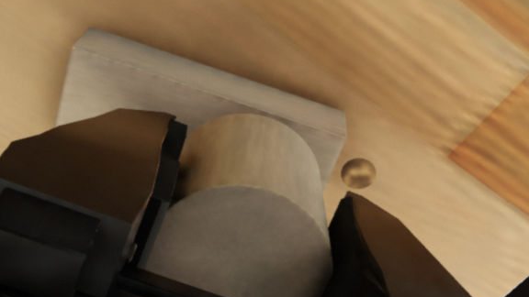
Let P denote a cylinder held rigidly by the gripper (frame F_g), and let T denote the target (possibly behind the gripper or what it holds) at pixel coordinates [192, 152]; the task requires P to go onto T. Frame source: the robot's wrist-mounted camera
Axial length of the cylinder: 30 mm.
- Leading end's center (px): [244, 183]
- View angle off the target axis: 28.0 deg
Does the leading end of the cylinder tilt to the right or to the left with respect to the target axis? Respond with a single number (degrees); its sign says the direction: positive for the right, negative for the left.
-1.9
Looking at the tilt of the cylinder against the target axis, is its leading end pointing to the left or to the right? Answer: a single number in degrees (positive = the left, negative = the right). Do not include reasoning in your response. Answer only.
1.9
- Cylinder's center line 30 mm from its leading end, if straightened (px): [228, 277]
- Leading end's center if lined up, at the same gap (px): [180, 189]
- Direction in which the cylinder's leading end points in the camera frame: [0.01, -0.39, 0.92]
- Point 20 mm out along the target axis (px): [176, 198]
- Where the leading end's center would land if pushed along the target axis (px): [250, 146]
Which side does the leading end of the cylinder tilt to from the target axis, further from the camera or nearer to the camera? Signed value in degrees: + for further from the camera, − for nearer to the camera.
3.5
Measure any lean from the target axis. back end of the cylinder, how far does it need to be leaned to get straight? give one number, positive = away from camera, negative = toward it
+3.5°
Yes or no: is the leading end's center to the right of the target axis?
Yes
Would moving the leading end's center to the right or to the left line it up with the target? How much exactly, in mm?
Left, 11.9 mm
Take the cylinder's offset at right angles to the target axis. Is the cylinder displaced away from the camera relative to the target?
No
